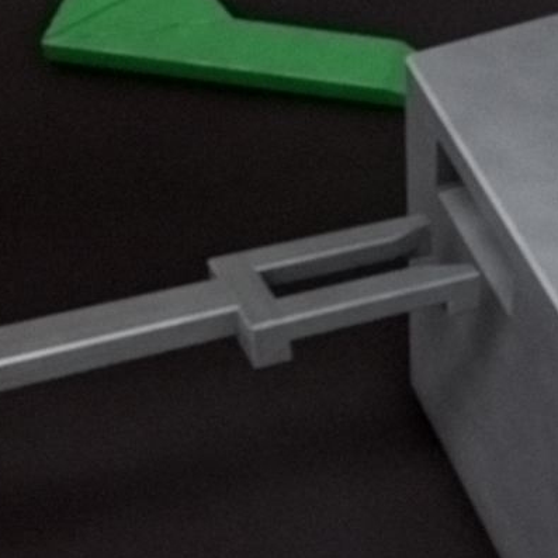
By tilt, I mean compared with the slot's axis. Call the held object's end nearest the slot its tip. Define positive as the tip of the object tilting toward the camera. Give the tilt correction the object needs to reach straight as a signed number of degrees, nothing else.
4

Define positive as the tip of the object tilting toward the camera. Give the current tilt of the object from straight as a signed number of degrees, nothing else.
-4

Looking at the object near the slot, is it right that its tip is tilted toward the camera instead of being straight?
No

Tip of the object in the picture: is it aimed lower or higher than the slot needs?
lower

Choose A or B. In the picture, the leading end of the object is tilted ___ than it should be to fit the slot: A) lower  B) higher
A

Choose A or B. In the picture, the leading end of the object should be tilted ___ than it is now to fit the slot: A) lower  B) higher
B

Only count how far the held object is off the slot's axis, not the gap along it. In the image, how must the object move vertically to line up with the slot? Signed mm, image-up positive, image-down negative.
+2 mm

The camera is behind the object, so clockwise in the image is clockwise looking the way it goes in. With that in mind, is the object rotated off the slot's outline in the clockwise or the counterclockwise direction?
It's rotated off in the counterclockwise direction.

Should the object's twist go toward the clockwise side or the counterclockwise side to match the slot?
clockwise

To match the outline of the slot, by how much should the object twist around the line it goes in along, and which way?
Clockwise, 22°.
